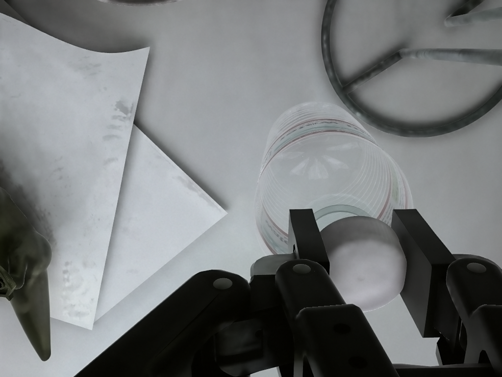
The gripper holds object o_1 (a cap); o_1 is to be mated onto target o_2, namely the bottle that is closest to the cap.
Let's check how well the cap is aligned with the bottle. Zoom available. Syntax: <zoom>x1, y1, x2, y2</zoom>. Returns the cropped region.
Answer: <zoom>280, 110, 490, 320</zoom>
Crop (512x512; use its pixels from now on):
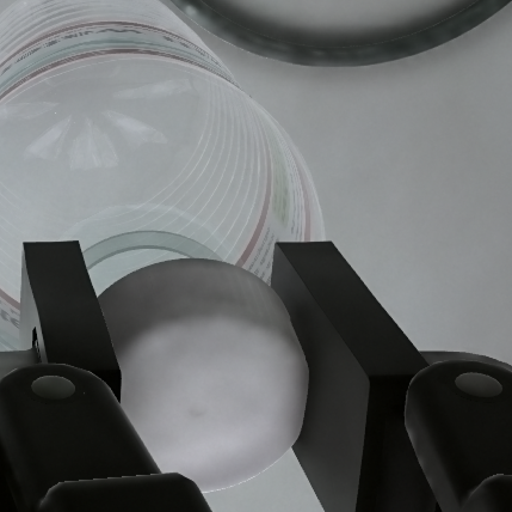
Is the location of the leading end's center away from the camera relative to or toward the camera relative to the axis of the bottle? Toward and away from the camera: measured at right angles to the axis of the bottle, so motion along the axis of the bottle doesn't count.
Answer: Toward
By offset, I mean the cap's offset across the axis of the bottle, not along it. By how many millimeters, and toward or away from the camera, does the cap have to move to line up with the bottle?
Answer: 2.1 mm away from the camera.
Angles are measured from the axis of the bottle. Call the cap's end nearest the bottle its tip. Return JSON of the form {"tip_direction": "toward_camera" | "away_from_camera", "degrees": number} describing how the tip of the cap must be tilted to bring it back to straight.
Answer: {"tip_direction": "away_from_camera", "degrees": 13.7}
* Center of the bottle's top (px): x=146, y=333
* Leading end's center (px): x=181, y=353
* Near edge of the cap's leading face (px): x=155, y=263
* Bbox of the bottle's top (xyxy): [42, 233, 251, 429]
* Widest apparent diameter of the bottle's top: 212 px
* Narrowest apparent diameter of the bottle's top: 192 px
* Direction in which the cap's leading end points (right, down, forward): [-0.01, -0.47, 0.88]
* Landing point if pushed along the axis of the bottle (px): x=168, y=312
